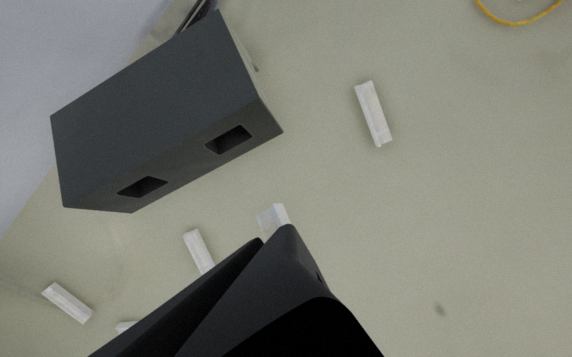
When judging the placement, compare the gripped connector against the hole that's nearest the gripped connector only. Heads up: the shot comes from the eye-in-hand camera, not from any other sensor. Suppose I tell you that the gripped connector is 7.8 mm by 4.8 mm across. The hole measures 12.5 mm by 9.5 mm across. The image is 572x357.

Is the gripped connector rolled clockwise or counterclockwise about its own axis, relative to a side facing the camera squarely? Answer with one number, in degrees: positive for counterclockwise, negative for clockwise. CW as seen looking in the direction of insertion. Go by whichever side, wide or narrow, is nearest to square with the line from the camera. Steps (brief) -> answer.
Across its leading end, its midline runs from [258, 214] to [278, 202]
Square to the camera, that would run from [255, 214] to [280, 204]
So it's rolled about 35° counterclockwise
Answer: +35

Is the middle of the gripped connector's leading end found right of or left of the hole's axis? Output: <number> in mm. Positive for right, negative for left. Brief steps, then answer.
Leading end at [268, 209], hole at [229, 140]
Gap along the axis ≈ 22.8 mm
Pushed straight in, it lands at [241, 143]
Its miss has a component of 10.7 px right
Scale that way ≈ 3.31 px/mm
Offset = 10.7 / 3.31 = 3.2 mm
Answer: +3.2

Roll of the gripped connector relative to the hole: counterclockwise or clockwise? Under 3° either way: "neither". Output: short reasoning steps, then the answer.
Across its leading end, its midline runs from [258, 214] to [278, 202]
Matched to the hole, that would run from [256, 214] to [280, 203]
So it's rolled about 20° counterclockwise
Answer: Counterclockwise

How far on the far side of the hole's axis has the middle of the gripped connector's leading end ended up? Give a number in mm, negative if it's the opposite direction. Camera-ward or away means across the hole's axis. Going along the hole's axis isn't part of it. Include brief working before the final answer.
Leading end at [268, 209], hole at [229, 140]
Gap along the axis ≈ 22.8 mm
Pushed straight in, it lands at [241, 143]
Its miss has a component of 6.3 px away from the camera
Scale that way ≈ 1.62 px/mm
Offset = 6.3 / 1.62 = 3.9 mm
Answer: +3.9

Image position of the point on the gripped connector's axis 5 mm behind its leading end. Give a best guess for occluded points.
[274, 225]

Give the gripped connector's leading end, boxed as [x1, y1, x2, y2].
[256, 202, 282, 215]

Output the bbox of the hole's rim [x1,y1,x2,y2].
[202, 124, 253, 155]

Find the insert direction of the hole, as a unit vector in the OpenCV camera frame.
[-0.39, -0.87, 0.30]

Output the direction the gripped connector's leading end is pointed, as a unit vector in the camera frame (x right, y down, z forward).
[-0.38, -0.87, 0.33]

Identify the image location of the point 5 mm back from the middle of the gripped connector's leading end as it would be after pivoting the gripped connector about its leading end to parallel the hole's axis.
[274, 225]
